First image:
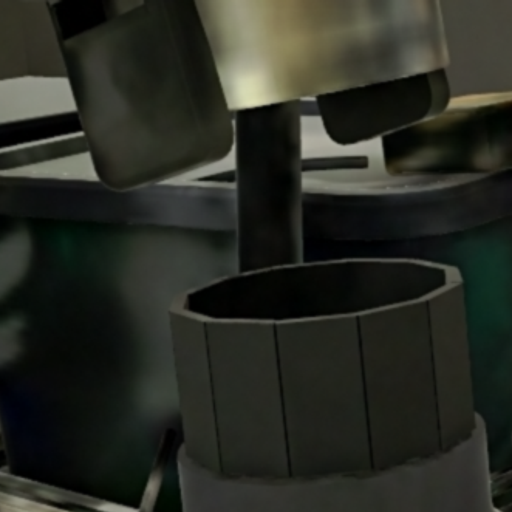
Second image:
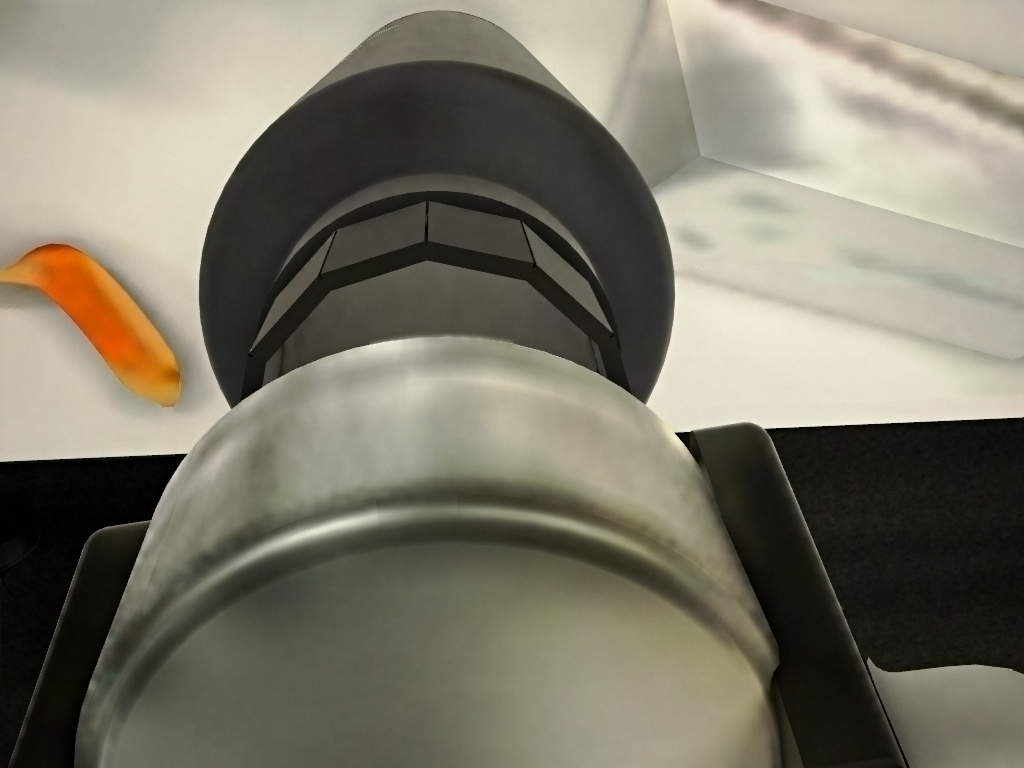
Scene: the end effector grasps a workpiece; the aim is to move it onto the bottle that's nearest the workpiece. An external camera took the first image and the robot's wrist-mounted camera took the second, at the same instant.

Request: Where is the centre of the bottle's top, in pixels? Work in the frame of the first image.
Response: (315, 287)
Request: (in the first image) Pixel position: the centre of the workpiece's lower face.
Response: (281, 97)
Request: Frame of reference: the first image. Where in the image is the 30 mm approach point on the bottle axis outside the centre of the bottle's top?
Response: (296, 84)
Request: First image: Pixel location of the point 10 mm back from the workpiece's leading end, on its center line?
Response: (268, 29)
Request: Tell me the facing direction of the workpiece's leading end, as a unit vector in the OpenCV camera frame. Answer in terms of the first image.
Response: [0.19, 0.98, 0.12]
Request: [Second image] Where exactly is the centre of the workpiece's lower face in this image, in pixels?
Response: (440, 601)
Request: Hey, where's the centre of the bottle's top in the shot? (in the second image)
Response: (438, 443)
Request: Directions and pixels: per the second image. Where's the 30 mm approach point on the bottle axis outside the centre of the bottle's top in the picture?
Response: (435, 580)
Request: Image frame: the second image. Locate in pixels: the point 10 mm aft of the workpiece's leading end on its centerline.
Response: (443, 678)
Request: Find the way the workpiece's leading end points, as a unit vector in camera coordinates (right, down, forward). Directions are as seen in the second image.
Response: [-0.08, -0.44, 0.90]
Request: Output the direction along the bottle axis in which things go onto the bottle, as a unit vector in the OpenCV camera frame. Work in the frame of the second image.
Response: [-0.05, -0.33, 0.94]
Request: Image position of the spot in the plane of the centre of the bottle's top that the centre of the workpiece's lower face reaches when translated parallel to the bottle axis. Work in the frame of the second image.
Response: (442, 469)
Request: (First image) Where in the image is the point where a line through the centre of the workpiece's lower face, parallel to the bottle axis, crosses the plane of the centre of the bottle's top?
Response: (300, 286)
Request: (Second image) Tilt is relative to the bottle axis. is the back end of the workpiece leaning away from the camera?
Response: yes
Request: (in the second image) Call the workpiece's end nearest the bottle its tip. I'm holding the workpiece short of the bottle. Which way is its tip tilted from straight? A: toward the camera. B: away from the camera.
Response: A
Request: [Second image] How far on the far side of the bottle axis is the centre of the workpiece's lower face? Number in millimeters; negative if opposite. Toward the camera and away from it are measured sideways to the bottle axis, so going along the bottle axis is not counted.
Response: 3.0
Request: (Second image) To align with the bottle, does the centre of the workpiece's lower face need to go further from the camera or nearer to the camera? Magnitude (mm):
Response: 3.0 mm nearer
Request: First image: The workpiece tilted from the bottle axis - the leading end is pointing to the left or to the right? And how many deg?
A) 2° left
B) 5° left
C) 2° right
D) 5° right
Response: D
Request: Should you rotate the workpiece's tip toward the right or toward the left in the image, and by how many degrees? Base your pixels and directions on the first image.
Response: Toward the left, 5°
